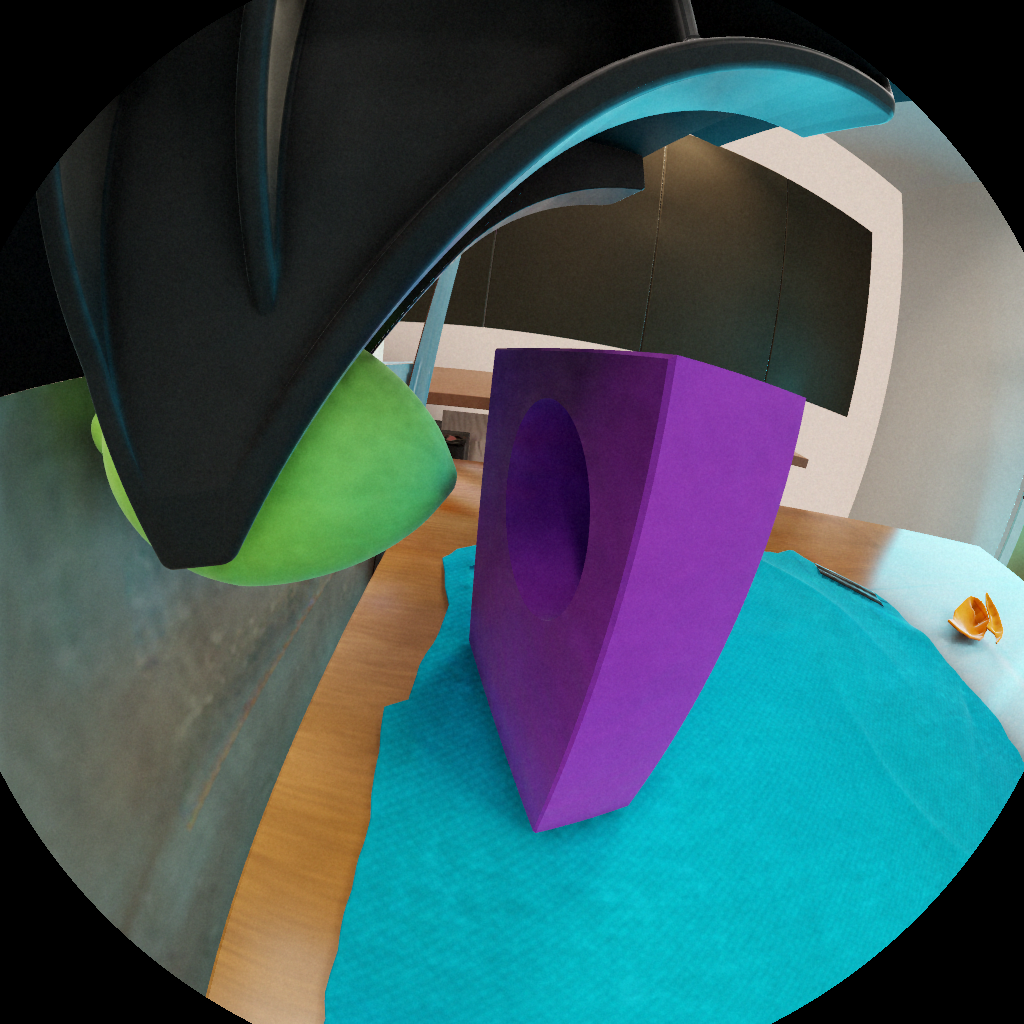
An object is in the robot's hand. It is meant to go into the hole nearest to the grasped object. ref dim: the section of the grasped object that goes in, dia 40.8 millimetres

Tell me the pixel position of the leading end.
(456, 480)

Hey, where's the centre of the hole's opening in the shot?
(537, 509)

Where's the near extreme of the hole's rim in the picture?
(589, 514)

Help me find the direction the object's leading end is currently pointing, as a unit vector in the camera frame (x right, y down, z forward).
[0.92, 0.14, 0.36]

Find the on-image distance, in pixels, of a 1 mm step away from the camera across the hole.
1.9

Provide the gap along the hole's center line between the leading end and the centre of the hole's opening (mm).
15

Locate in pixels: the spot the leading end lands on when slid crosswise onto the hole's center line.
(458, 509)

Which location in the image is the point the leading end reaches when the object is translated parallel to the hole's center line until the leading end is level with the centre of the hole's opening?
(533, 482)

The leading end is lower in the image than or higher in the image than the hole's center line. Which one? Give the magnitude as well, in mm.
5 mm higher

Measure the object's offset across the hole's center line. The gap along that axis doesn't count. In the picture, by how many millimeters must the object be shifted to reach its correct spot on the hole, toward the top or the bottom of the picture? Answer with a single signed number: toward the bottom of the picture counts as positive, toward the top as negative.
+5 mm

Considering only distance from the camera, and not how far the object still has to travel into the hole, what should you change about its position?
Move it closer to the camera

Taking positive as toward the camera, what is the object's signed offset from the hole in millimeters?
-2 mm

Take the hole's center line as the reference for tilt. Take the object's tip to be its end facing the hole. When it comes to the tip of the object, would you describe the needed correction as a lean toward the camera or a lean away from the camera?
Toward

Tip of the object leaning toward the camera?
No

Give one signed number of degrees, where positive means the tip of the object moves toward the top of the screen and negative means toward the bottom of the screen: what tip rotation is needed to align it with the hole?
8.5

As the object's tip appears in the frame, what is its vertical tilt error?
Tip tilted down
